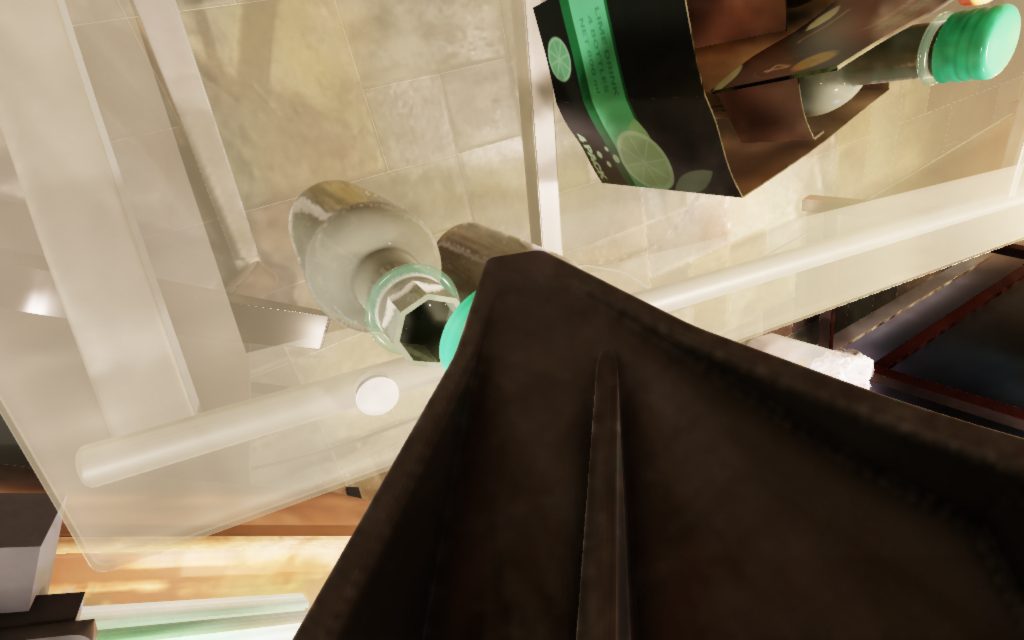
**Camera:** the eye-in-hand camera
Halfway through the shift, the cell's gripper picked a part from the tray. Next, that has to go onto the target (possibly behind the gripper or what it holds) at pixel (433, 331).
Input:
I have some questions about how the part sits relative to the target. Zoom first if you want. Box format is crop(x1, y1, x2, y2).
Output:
crop(370, 190, 620, 440)
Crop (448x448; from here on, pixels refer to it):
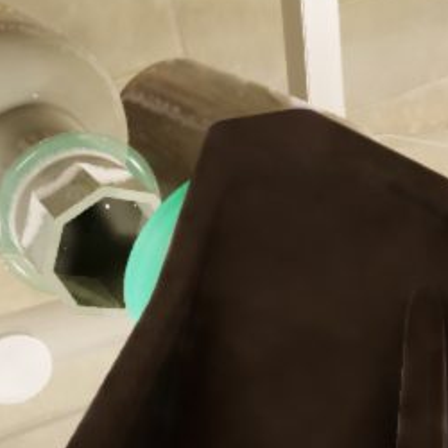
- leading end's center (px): (217, 256)
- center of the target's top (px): (114, 253)
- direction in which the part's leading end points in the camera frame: [-0.58, -0.48, 0.66]
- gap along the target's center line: 20.7 mm
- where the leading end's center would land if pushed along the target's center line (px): (156, 205)
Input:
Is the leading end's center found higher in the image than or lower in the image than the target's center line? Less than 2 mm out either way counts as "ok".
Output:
higher
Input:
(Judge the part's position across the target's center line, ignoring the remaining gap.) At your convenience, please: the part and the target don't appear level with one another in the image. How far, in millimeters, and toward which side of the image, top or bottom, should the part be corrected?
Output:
Toward the bottom, 6.2 mm
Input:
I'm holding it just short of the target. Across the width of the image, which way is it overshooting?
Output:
To the right.
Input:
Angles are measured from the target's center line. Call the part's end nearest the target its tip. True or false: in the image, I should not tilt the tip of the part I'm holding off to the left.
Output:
True
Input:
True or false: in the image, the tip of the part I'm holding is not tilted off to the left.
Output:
False
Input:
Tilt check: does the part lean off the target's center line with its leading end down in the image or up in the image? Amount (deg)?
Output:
up, 12°
